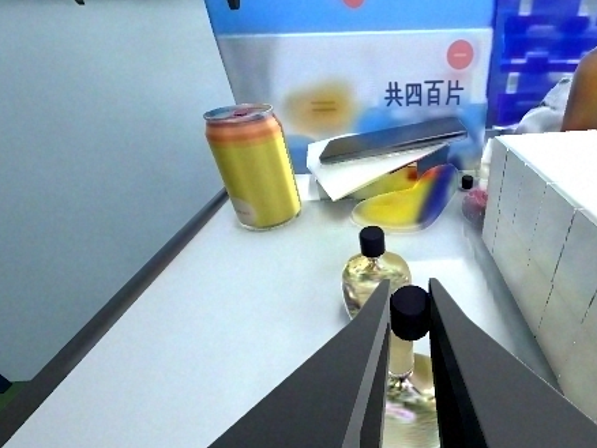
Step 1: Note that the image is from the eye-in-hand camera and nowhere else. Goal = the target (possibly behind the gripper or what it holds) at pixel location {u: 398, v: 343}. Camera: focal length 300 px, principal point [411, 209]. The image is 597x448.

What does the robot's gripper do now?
Shift the held object 5 mm to the left and 2 mm nearer to the camera. Then guide it straight on.
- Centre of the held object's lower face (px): [410, 323]
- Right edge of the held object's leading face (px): [430, 322]
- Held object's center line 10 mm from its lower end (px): [410, 306]
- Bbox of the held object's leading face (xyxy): [390, 307, 430, 342]
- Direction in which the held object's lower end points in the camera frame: [0.00, 0.84, 0.55]
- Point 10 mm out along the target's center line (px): [397, 326]
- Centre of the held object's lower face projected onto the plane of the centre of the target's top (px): [411, 338]
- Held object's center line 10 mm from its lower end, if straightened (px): [409, 305]
